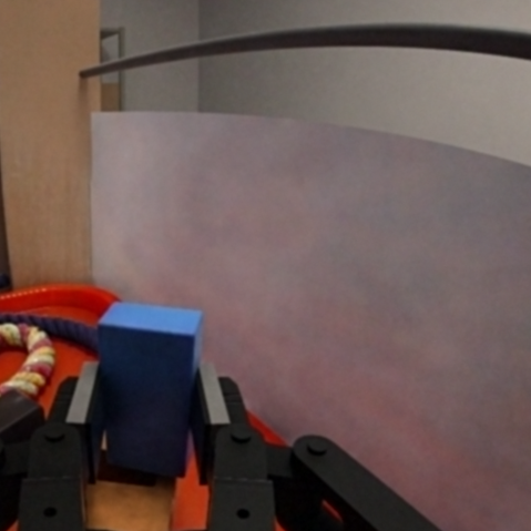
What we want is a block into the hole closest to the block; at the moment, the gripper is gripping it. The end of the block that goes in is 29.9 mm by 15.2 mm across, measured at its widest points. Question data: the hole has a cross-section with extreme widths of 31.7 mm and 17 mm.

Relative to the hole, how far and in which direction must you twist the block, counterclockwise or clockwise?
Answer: Twist it 8° counterclockwise.
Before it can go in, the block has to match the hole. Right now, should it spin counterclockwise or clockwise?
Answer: counterclockwise
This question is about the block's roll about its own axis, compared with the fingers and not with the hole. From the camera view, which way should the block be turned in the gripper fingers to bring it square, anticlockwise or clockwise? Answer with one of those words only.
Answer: anticlockwise
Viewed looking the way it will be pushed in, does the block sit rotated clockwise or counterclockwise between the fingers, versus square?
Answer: clockwise
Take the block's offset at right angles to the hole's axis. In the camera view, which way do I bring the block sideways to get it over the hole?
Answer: To the left
